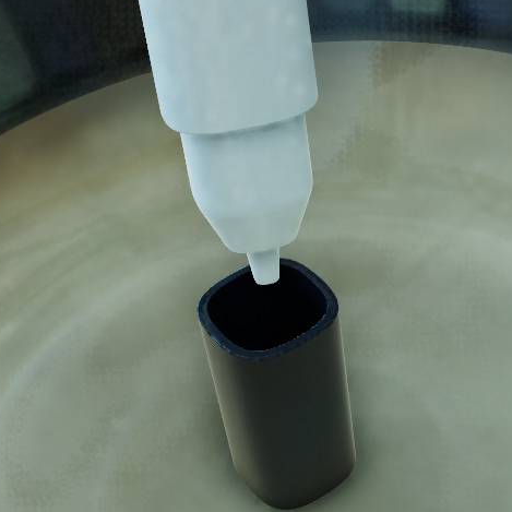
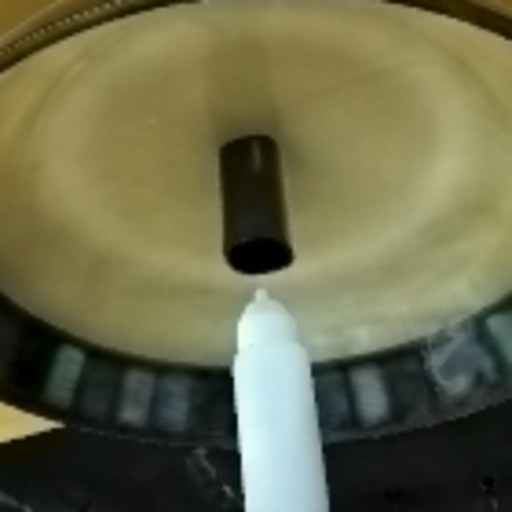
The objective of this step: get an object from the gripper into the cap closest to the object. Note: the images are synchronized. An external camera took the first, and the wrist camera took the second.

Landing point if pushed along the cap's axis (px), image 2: [259, 264]
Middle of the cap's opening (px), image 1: [267, 306]
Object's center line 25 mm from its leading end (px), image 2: [270, 366]
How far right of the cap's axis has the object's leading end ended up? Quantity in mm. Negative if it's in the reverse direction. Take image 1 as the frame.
1
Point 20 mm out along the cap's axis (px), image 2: [264, 322]
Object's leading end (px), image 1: [267, 281]
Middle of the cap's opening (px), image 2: [258, 256]
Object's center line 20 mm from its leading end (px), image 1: [244, 139]
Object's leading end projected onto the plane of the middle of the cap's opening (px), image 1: [274, 327]
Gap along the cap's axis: 8 mm
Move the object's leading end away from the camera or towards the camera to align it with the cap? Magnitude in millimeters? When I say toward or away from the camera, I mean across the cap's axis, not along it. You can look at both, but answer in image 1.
4 mm away
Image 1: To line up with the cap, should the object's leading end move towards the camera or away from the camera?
Away
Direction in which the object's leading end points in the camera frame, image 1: [0.11, 0.83, 0.55]
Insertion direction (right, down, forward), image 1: [0.09, 0.69, 0.72]
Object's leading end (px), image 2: [261, 291]
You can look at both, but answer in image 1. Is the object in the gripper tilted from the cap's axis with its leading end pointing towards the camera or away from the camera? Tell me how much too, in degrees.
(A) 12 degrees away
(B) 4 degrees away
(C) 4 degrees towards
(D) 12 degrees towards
D
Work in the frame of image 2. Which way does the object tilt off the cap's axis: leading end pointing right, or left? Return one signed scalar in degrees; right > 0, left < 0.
-2
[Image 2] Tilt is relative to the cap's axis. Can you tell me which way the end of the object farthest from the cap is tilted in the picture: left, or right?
Right
